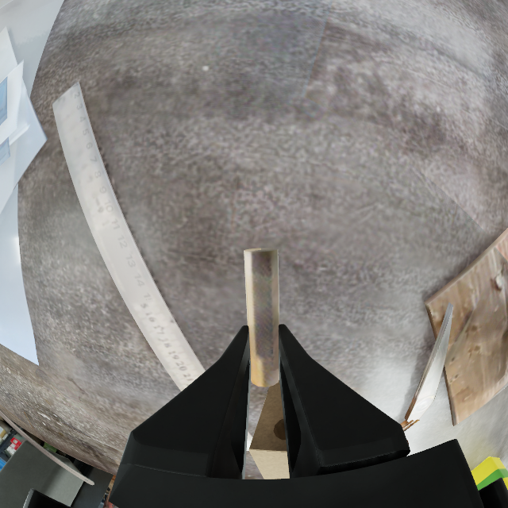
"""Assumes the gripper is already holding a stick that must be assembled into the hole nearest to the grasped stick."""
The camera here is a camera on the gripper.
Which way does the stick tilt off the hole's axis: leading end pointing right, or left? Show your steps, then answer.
Leading end at [265, 378]
50 mm back along its center line: [261, 278]
If it were straight, that would be at [238, 285]
The difference has a component of 24.3 px right
At about 2.45 px/mm, that's 24.3 / 2.45 = 9.9 mm
Its tail end leans asin(9.9 / 50) = 11° that way, so its leading end points left
Answer: Left
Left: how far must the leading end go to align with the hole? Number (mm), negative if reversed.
-4.5
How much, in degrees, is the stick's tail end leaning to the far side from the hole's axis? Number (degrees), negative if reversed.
+5
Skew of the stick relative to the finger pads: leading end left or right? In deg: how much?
0 degrees
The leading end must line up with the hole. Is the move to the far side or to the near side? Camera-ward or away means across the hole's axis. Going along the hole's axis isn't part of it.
Near side
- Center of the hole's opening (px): [289, 428]
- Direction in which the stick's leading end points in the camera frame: [0.05, 0.99, 0.13]
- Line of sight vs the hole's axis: 38 degrees
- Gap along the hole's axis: 32.3 mm
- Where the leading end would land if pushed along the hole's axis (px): [277, 419]
